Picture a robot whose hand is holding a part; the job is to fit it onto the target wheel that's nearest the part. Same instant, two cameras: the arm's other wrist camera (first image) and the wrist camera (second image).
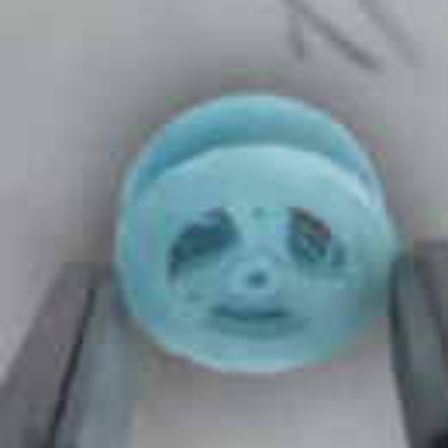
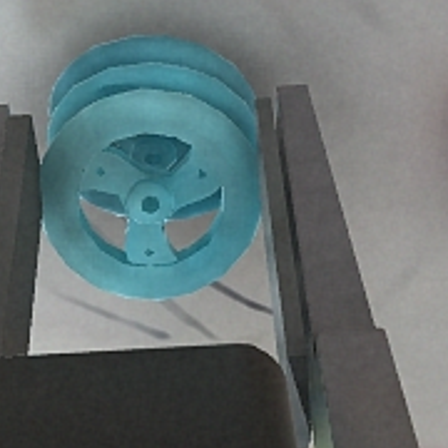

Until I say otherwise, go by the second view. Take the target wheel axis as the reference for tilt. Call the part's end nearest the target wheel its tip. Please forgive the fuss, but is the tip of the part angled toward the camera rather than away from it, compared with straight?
No
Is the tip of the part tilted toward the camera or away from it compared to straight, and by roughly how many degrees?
Away from the camera, 24°
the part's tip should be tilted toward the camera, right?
yes
